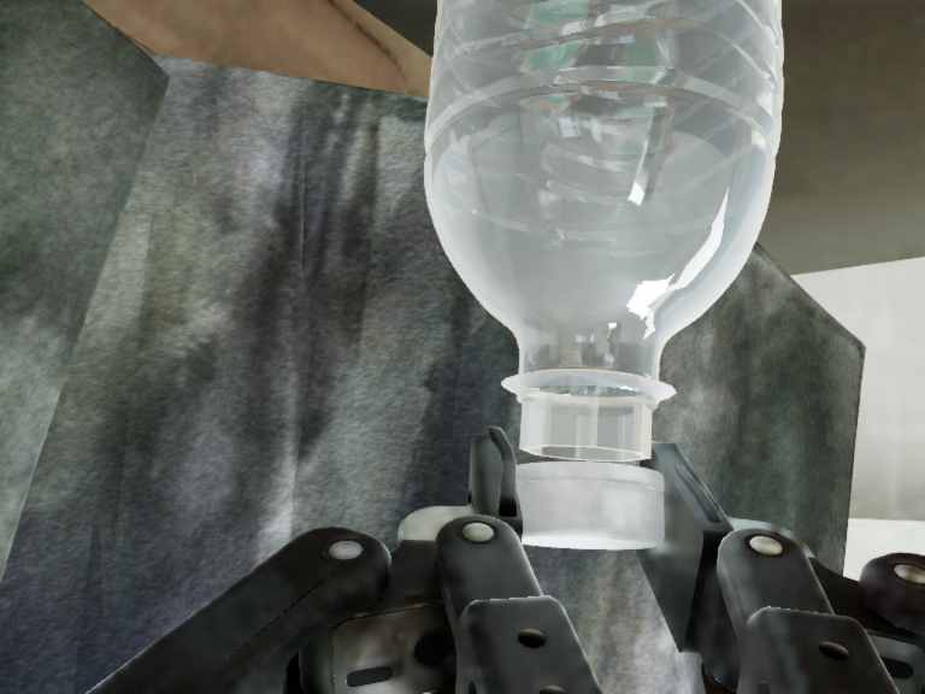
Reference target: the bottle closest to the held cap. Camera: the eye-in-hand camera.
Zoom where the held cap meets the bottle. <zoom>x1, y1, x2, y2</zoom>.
<zoom>450, 350, 690, 590</zoom>
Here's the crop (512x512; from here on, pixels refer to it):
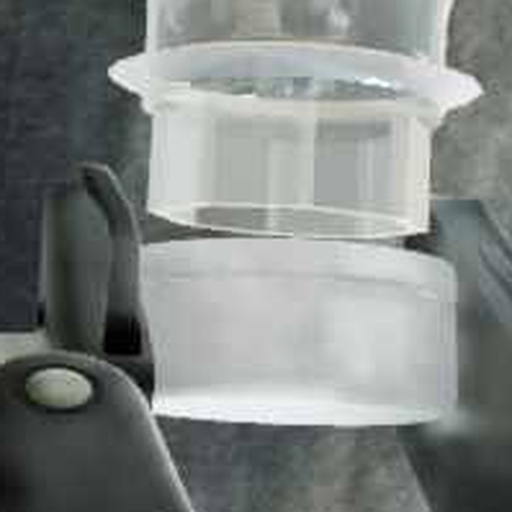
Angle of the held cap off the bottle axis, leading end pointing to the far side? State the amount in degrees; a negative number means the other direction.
3.3
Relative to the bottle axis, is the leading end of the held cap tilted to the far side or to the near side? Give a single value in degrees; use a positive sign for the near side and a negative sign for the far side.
-3.3
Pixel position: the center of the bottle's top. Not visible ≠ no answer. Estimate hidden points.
(288, 222)
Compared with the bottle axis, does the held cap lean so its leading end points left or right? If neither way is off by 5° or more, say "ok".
ok
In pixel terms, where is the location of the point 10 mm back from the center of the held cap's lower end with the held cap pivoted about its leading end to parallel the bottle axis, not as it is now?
(276, 386)
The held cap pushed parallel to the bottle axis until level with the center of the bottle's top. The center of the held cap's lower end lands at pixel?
(283, 224)
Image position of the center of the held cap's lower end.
(281, 265)
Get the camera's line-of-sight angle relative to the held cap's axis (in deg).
81.4°
